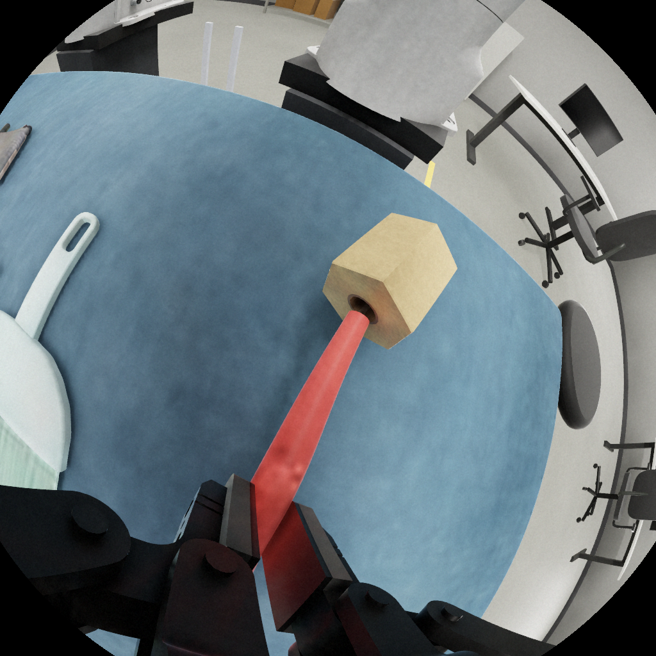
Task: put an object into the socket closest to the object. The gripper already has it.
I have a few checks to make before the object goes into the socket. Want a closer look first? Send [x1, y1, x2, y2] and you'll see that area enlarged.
[240, 250, 420, 430]
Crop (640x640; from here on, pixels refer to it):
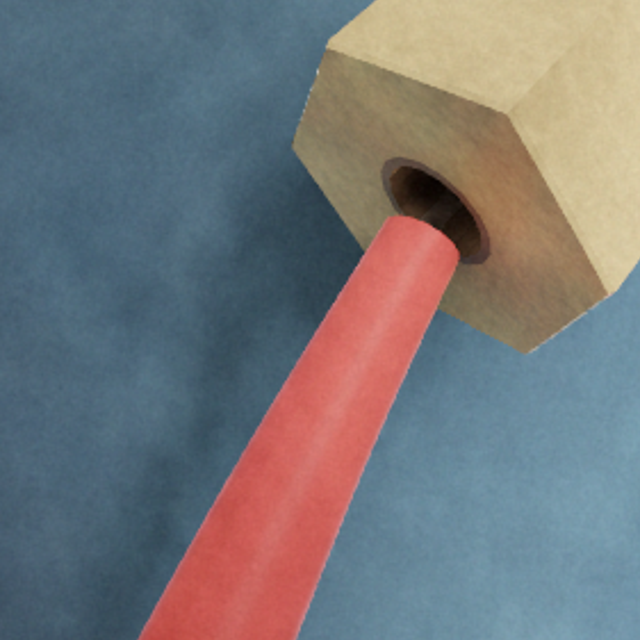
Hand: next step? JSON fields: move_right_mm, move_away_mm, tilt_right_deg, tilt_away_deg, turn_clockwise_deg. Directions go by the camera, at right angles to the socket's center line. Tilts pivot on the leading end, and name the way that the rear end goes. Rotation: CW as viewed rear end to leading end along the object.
{"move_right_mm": -0.9, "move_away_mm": -0.2, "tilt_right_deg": -14, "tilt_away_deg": -2, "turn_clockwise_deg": 0}
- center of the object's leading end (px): (421, 240)
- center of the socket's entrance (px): (435, 212)
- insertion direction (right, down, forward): [0.65, -0.66, 0.38]
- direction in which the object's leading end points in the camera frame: [0.46, -0.82, 0.34]
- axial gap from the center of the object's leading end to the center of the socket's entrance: 3.2 mm
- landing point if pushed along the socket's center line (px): (441, 219)
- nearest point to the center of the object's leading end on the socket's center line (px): (415, 233)
